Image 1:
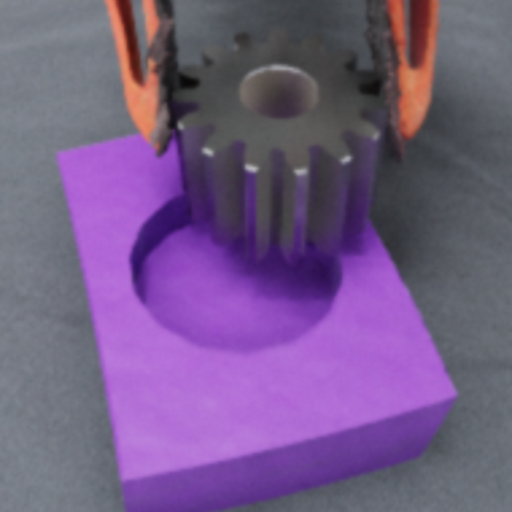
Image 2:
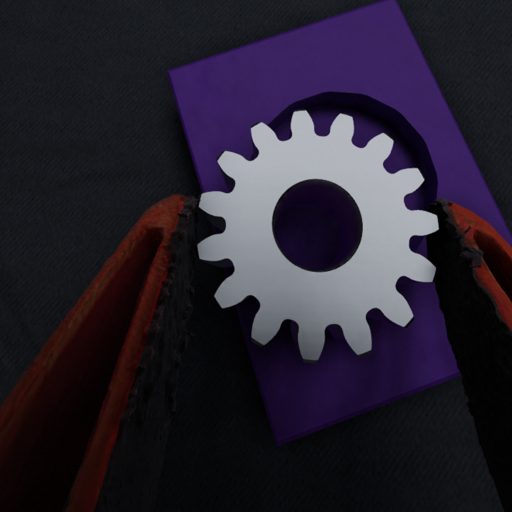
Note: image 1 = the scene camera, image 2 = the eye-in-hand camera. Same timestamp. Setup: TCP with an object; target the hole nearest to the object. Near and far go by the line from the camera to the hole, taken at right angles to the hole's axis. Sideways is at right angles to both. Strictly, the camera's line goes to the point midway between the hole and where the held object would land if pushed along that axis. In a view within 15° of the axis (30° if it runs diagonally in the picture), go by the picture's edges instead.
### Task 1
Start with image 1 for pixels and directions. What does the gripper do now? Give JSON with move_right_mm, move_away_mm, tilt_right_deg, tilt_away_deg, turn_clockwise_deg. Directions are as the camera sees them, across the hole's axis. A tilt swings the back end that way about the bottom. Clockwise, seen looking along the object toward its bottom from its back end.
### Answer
{"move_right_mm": -8.5, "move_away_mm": -14.4, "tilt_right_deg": 2, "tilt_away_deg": 3, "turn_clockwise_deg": 0}
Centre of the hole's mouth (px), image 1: [236, 259]
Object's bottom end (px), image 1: [279, 186]
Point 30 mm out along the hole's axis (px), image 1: [238, 147]
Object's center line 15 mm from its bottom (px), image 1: [279, 133]
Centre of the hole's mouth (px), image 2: [341, 180]
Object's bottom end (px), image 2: [306, 238]
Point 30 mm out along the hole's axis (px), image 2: [358, 154]
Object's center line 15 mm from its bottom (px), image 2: [312, 230]
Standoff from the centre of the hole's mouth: 7.6 mm
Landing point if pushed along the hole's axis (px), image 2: [305, 239]
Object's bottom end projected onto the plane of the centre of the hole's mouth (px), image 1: [277, 212]
